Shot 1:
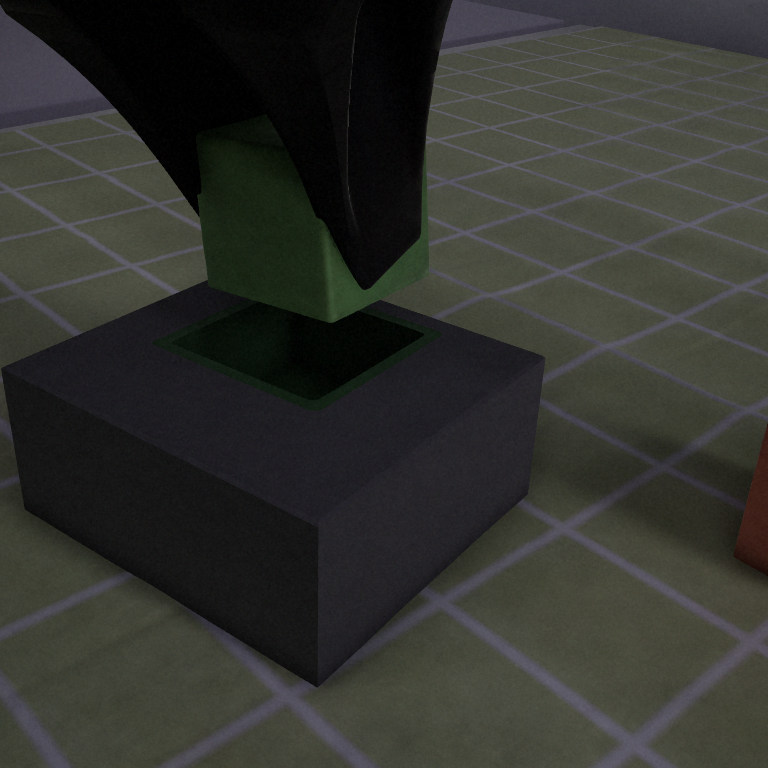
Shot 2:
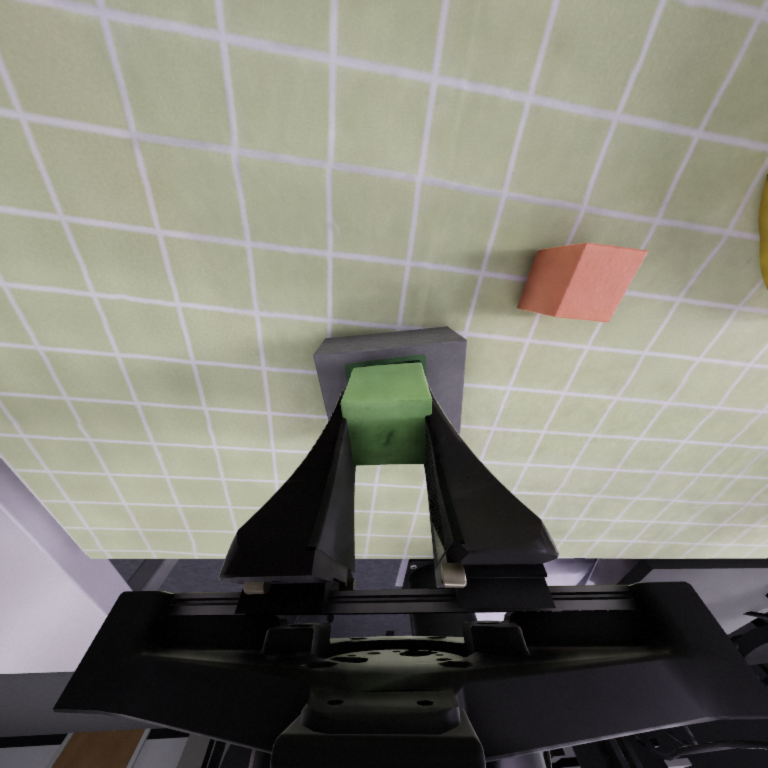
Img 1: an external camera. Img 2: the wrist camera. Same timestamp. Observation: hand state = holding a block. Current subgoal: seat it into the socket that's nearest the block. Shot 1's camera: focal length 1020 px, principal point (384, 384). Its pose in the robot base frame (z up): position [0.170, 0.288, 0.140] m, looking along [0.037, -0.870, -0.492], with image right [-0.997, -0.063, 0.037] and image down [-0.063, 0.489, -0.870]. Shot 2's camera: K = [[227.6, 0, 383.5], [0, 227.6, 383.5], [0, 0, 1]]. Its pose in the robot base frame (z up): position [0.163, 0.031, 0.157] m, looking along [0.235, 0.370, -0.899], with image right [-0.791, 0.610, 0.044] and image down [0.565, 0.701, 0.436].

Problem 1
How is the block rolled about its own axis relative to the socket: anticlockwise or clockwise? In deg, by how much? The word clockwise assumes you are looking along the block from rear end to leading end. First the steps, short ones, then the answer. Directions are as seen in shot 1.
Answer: Across its leading end, its midline runs from (261, 263) to (383, 298)
Matched to the socket, that would run from (260, 264) to (384, 297)
So it's rolled about 1° clockwise
Final answer: clockwise, 1 deg
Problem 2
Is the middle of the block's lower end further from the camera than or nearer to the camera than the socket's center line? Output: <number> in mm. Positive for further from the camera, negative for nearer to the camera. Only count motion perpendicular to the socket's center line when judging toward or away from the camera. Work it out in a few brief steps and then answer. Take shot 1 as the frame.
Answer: Shot 1: leading end at (320, 280), socket at (300, 338)
Shot 2: leading end at (388, 394), socket at (387, 394)
Let g be the gap along the axis, d the offset away from shot 1's camera, and s the offset to the right in shot 1
s ≈ 4.3 mm
In shot 1 it looks 12.8 mm out along the axis: 0.89 g + 0.45 d = 12.8
In shot 2 it looks 0.1 mm out along the axis: 0.48 g - 0.69 d - 0.54 s = 0.1
Solving: g = 12.0 mm, d = 4.8 mm
Final answer: 4.8
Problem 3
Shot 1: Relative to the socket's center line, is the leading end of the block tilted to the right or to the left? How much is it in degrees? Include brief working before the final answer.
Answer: Leading end at (320, 280)
10 mm back along its center line: (318, 236)
If it were straight, that would be at (320, 237)
The difference has a component of 2.0 px to the left
At about 4.64 px/mm, that's 2.0 / 4.64 = 0.4 mm
Its rear end leans asin(0.4 / 10) = 2° that way, so its leading end points to the right
Final answer: right, 2 deg
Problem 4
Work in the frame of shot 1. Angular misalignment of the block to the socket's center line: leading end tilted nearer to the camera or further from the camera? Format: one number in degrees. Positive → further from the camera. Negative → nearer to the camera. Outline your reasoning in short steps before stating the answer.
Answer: If it were straight, the block would be seen about 66° from end-on
It's seen about 69° from end-on
Its rear end leans 69 - 66 = 3° further from the camera, so its leading end points nearer to the camera
Final answer: -3
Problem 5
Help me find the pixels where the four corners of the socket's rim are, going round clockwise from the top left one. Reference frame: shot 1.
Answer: (170, 342), (290, 286), (426, 334), (313, 403)
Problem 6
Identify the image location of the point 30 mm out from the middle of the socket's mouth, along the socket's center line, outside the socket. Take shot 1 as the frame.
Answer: (299, 209)
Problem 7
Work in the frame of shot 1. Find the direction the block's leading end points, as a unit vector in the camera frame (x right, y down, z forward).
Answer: [0.01, 0.89, 0.45]
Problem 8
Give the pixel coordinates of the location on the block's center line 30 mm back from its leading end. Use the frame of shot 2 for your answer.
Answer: (388, 428)
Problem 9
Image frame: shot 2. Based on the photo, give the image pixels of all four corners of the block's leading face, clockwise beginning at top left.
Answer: (352, 365), (421, 362), (421, 420), (359, 422)
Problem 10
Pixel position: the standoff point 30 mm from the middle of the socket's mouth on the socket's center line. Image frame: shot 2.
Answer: (391, 423)
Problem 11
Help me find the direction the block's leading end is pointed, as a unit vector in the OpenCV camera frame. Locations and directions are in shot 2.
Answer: [0.02, -0.43, 0.90]
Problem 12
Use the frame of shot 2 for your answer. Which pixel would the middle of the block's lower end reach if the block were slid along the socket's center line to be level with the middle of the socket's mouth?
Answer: (387, 384)
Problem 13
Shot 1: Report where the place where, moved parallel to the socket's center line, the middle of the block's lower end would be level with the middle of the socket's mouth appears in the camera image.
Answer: (319, 328)
